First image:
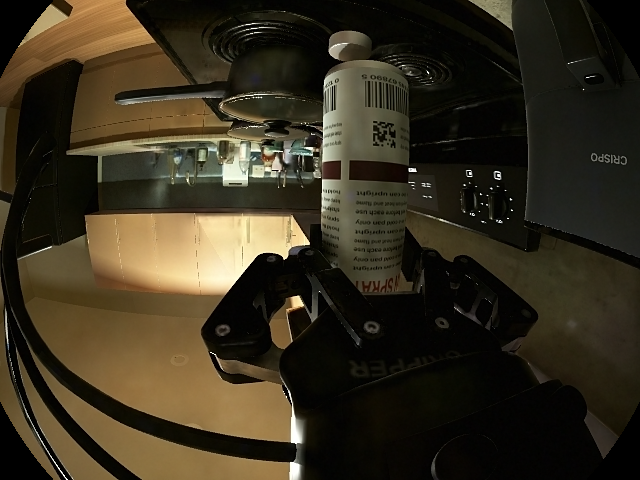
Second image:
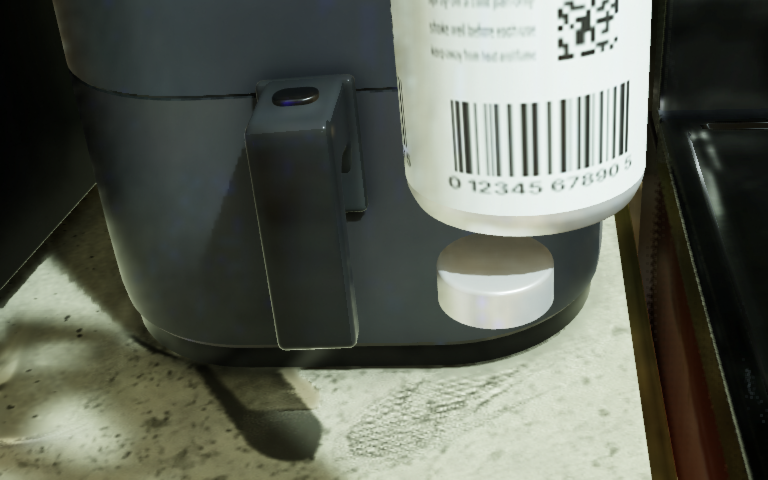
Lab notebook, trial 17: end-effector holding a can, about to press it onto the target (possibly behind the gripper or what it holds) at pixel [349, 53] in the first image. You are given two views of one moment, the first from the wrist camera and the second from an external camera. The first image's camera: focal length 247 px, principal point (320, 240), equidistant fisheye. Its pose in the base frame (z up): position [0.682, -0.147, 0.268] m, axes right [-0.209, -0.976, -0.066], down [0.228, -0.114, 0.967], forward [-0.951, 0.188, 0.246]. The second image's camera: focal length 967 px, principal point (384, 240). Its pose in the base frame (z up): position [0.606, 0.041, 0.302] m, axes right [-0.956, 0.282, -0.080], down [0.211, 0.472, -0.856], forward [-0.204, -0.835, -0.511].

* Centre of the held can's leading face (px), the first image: (365, 76)
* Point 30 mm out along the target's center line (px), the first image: (347, 96)
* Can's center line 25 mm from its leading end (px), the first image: (366, 111)
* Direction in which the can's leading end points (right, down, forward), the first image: [0.02, -0.97, -0.24]
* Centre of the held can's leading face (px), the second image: (523, 186)
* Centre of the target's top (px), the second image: (494, 259)
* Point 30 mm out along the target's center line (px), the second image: (491, 136)
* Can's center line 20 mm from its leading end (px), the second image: (521, 102)
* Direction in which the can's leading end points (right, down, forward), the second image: [0.09, 0.88, 0.47]
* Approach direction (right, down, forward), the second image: [0.08, 0.86, 0.51]
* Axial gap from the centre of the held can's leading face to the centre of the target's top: 11 mm
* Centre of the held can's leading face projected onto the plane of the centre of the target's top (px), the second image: (524, 228)
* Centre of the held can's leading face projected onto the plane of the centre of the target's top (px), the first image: (366, 62)
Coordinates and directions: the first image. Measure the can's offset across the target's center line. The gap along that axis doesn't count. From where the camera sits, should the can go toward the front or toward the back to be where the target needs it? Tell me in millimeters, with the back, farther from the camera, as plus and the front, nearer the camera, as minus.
-10 mm
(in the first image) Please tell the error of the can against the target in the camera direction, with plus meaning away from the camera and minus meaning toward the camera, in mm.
+10 mm
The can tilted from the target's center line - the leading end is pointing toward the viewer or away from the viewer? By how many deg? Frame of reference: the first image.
0.1 deg away
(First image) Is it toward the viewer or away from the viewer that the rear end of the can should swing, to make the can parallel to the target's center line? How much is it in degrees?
0.1 deg away
